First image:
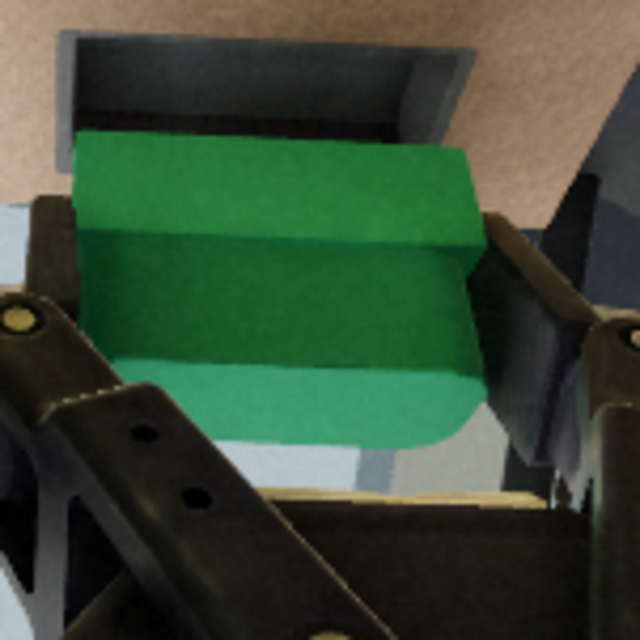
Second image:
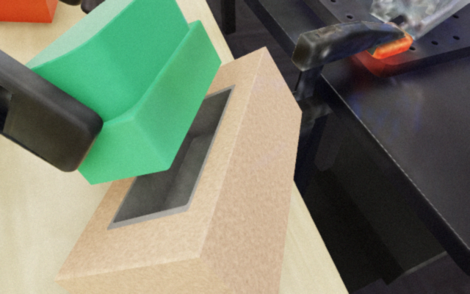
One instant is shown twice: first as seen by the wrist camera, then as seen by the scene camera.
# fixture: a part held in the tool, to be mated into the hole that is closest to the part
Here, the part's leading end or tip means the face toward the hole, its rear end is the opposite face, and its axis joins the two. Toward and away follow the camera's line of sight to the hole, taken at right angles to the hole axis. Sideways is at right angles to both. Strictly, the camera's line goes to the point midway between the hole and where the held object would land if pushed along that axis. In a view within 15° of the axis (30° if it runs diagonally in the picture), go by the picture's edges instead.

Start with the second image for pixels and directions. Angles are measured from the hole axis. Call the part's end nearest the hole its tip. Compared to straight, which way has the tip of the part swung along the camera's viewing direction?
Away from the camera
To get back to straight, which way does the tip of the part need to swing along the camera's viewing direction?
Toward the camera
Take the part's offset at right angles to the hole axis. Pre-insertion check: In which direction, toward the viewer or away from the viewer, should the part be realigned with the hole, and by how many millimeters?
Away from the viewer, 3 mm
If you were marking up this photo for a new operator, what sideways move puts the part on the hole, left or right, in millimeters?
Left, 3 mm
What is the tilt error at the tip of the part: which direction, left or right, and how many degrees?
Left, 5°
